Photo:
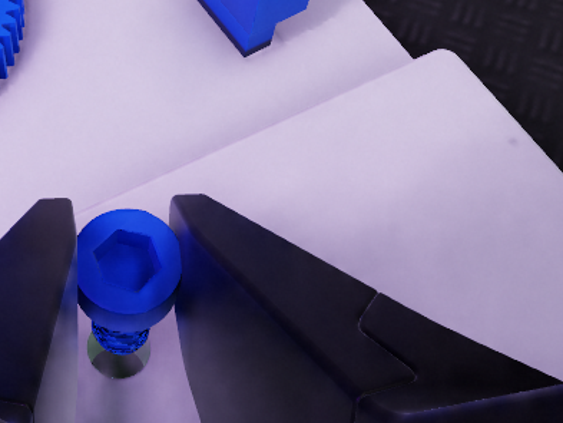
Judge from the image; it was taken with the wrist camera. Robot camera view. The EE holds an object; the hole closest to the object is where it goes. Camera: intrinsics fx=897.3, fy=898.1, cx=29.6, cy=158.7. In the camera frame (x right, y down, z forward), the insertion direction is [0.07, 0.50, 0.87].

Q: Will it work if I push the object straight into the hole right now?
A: No. Swing the object's rear end 4° further from the camera, pivoting on its lower end. Move the object 0.2 cm nearer to the camera. Then guide it straight in.
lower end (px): (120,325)
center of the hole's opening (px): (118,347)
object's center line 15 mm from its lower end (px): (122,295)
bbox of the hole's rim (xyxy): [87, 317, 149, 377]
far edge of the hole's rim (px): (120,317)
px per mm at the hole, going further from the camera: 6.7
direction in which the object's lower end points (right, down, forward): [0.07, 0.43, 0.90]
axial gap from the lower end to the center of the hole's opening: 0.4 cm
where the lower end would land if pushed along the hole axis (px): (119,334)
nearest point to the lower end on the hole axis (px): (119,338)
